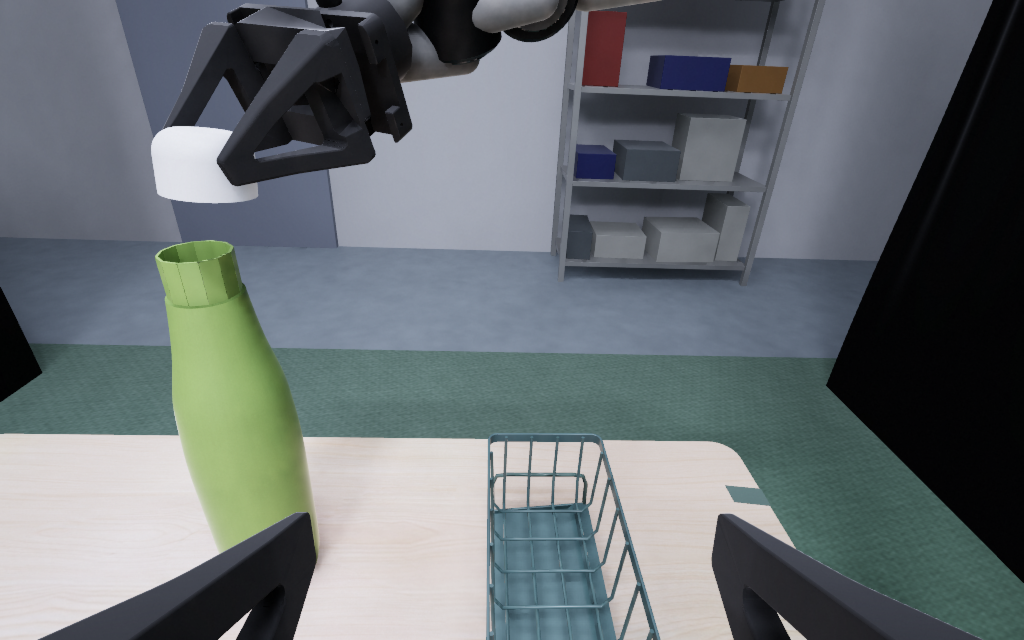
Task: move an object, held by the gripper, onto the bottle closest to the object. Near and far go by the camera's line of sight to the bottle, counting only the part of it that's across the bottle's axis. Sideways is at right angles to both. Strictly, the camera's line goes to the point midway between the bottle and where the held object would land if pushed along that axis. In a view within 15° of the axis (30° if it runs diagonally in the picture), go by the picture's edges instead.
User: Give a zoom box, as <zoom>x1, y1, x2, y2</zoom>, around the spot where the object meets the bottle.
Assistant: <zoom>60, 80, 330, 350</zoom>
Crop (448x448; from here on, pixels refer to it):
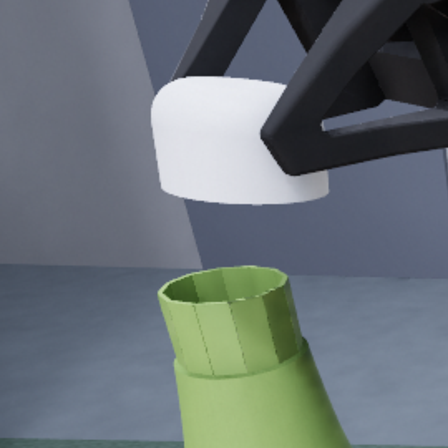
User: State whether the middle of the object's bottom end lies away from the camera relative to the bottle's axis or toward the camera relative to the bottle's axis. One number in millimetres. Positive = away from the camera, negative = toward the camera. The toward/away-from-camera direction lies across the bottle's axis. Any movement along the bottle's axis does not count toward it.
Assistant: -20.1
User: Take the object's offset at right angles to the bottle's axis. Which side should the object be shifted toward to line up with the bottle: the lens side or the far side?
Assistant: the far side
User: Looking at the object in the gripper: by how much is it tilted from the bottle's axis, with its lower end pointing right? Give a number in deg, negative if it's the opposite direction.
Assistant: -6
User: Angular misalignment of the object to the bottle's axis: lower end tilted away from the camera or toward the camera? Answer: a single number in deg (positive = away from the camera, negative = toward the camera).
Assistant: -1
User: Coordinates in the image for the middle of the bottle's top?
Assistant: [224, 284]
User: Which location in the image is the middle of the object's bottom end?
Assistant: [248, 189]
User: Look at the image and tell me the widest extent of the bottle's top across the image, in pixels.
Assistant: 130 px
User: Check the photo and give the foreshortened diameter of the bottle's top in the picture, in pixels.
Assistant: 35 px
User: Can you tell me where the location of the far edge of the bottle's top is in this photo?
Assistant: [221, 267]
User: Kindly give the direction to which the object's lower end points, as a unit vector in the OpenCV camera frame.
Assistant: [-0.12, 0.91, 0.39]
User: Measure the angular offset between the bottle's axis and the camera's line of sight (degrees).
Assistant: 72°
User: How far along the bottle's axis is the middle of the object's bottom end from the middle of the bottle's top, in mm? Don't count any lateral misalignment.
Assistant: 34.8 mm
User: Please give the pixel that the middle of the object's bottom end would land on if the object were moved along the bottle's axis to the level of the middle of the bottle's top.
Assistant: [274, 297]
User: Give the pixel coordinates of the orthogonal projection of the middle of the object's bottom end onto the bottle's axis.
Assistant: [196, 178]
